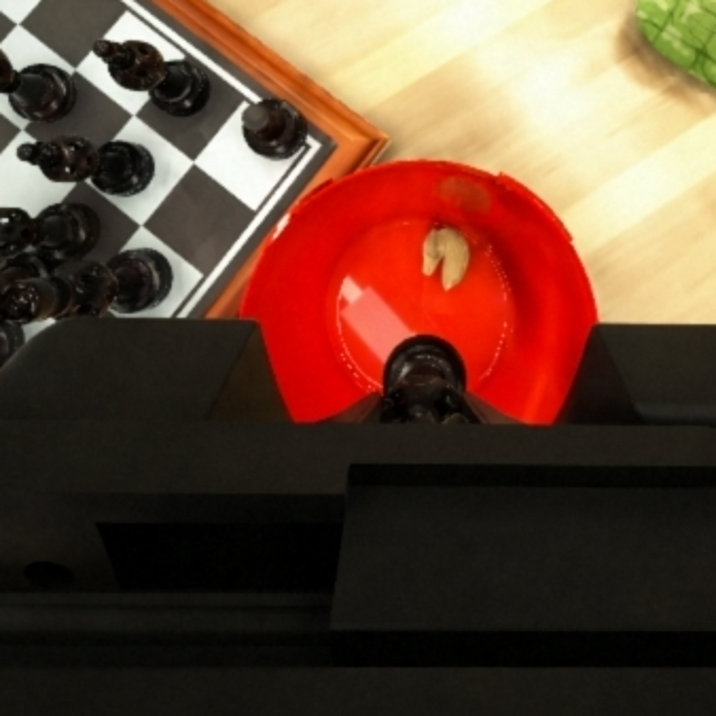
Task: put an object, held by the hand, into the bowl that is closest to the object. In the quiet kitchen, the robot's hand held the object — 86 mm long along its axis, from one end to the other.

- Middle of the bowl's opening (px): (420, 340)
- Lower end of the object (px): (424, 378)
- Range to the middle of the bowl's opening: 20.7 cm
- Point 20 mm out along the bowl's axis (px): (420, 353)
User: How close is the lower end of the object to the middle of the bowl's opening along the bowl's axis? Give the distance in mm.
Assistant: Unclear when looking along the axis: roughly 0 to 13 mm. A side view would settle it.
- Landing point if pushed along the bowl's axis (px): (424, 375)
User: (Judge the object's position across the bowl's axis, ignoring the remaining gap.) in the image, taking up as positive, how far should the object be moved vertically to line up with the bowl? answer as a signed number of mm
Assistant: +13 mm
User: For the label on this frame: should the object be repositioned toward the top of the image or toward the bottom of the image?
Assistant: Top
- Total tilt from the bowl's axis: 0.7°
